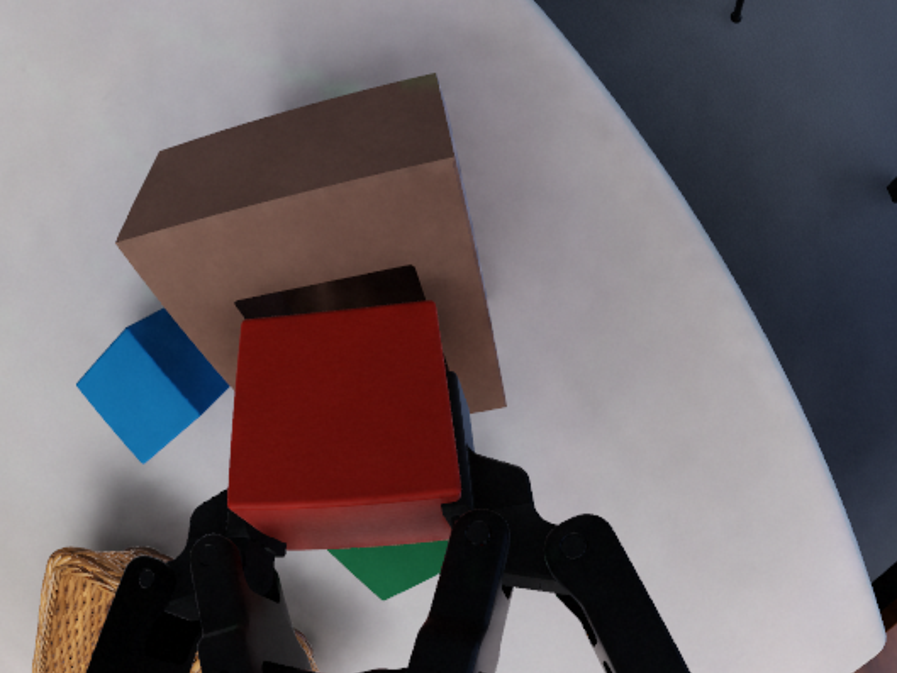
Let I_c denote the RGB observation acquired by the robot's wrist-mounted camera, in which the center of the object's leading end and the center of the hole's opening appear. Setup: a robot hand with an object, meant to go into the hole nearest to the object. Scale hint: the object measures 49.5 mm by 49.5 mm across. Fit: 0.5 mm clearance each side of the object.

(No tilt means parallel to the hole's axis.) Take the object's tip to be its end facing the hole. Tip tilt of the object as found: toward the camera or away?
As found, the tip is tilted 5° toward the camera.

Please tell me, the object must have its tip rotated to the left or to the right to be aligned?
To the right.

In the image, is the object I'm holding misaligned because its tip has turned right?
No

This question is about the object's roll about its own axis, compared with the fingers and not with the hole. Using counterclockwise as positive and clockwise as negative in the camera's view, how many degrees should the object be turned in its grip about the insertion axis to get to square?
+11°

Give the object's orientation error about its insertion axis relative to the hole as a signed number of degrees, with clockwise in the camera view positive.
9°

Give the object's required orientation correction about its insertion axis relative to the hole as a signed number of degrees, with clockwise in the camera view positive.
-9°
